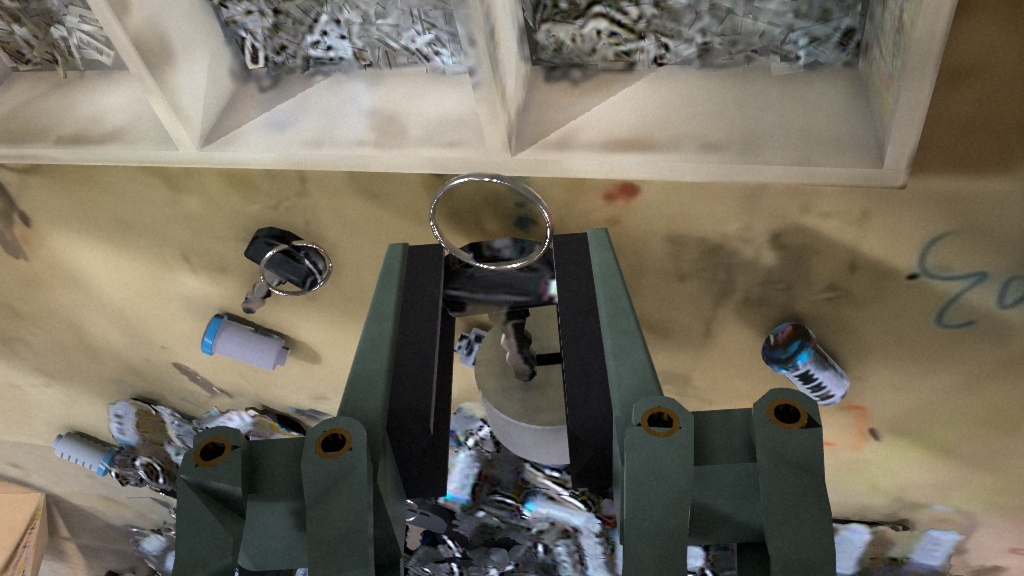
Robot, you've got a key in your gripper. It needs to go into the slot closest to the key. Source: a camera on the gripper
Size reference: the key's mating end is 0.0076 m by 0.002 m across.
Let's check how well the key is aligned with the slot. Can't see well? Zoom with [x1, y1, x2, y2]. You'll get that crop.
[460, 270, 620, 430]
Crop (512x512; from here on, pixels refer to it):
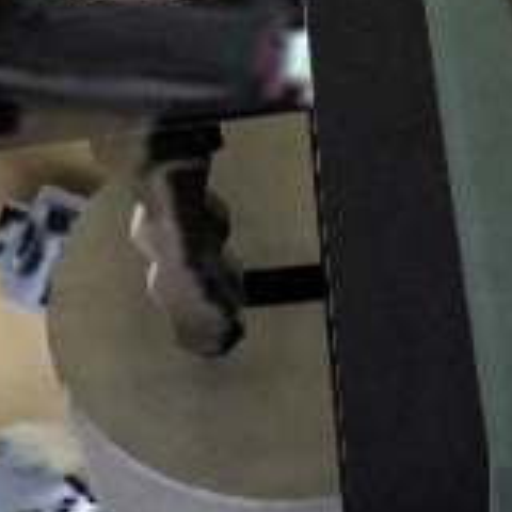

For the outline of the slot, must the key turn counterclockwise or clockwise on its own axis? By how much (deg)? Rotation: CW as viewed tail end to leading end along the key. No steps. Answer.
Clockwise, 2°

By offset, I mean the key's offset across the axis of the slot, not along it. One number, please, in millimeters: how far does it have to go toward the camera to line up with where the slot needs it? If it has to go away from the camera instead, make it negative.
-5 mm

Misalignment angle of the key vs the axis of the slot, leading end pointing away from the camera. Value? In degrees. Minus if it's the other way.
6

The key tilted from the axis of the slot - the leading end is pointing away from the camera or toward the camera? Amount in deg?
Away, 6°
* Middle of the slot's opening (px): (296, 284)
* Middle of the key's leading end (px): (214, 346)
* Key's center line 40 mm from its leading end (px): (137, 64)
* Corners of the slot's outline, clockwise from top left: (241, 272), (348, 262), (351, 296), (242, 306)
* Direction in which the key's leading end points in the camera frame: [0.15, 0.58, 0.80]
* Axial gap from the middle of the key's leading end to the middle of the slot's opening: 1 mm
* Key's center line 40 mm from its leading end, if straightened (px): (137, 18)
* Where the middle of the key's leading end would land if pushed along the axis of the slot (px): (215, 353)
